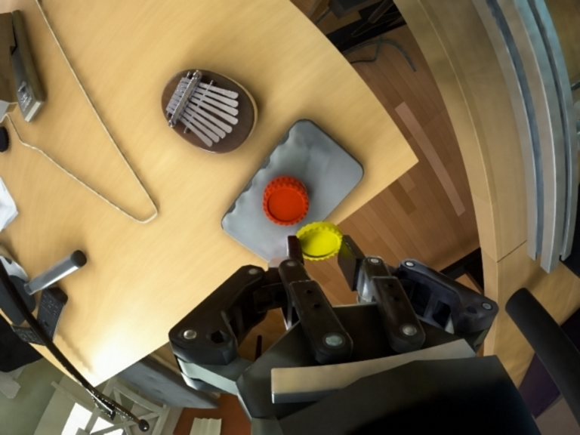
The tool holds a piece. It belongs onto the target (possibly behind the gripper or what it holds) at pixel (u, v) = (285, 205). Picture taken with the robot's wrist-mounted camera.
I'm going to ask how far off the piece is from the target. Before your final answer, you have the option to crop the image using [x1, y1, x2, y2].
[250, 120, 420, 290]
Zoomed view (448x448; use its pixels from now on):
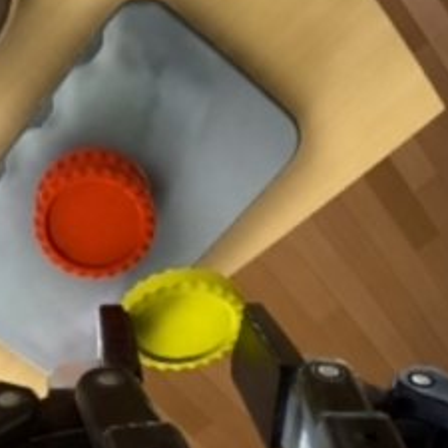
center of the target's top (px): (94, 225)
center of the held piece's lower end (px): (180, 312)
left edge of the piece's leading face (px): (117, 319)
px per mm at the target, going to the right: 3.8
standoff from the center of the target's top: 18 mm
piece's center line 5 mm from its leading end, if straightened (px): (182, 323)

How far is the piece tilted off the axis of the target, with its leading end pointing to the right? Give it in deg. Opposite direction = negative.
-2

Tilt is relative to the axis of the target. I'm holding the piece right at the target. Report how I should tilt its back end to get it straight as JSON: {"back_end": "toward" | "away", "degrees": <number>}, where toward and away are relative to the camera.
{"back_end": "toward", "degrees": 16}

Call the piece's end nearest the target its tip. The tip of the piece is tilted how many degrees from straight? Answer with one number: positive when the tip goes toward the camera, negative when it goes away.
+16°

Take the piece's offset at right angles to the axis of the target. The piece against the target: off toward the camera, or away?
away

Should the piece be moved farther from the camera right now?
No
